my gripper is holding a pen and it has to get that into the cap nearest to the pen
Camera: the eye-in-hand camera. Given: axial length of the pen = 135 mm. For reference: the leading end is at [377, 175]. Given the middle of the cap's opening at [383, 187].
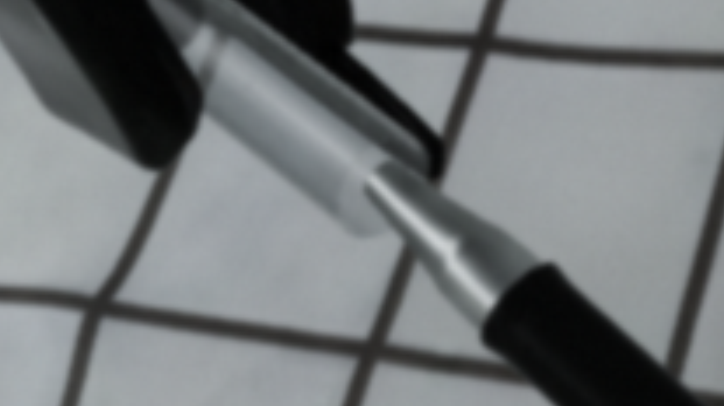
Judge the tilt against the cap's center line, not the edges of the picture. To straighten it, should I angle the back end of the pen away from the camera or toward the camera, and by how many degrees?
Toward the camera, 18 degrees

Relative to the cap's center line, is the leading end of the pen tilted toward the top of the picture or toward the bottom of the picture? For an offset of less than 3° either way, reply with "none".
up

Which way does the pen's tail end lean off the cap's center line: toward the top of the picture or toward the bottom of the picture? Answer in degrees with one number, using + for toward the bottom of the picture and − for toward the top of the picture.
4

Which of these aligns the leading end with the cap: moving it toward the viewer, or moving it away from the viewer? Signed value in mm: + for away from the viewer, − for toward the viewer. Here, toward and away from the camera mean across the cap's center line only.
6.1

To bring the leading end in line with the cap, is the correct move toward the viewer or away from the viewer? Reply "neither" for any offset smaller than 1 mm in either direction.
away

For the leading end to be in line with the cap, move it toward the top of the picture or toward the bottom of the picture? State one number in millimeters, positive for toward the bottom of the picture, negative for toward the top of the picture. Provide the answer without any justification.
0.5
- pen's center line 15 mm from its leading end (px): [514, 300]
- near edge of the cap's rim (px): [353, 164]
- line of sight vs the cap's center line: 49°
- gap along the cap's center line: 4.0 mm
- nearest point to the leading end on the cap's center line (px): [414, 211]
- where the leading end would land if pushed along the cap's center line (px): [346, 151]
